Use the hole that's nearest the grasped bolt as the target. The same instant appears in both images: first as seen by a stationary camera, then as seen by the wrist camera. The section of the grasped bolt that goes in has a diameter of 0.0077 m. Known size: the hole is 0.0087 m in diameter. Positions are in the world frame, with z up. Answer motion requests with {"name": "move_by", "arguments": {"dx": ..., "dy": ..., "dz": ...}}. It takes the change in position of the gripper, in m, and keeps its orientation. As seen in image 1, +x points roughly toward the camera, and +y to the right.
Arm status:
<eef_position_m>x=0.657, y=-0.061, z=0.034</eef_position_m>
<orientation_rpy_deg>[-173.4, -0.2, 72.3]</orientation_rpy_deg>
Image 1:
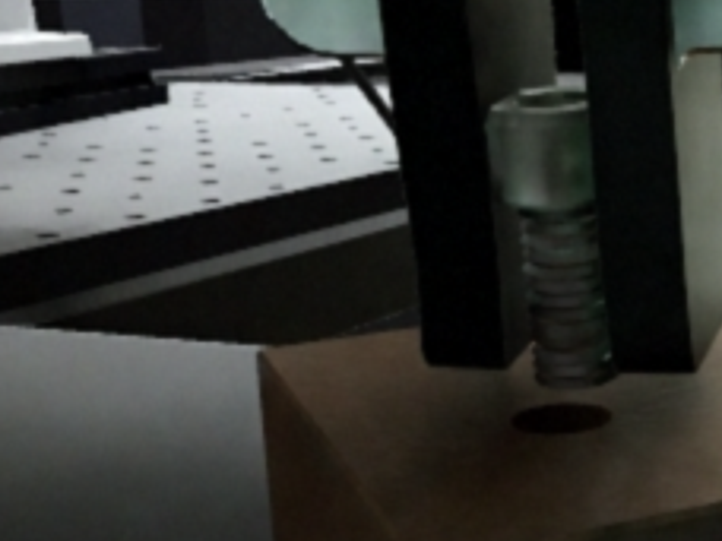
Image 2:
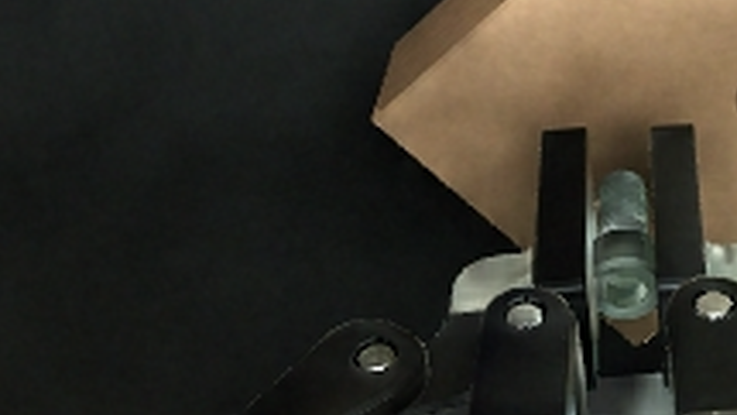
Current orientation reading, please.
[-173.4, -0.2, 72.3]
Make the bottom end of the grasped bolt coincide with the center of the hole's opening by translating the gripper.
{"name": "move_by", "arguments": {"dx": 0.005, "dy": -0.002, "dz": -0.003}}
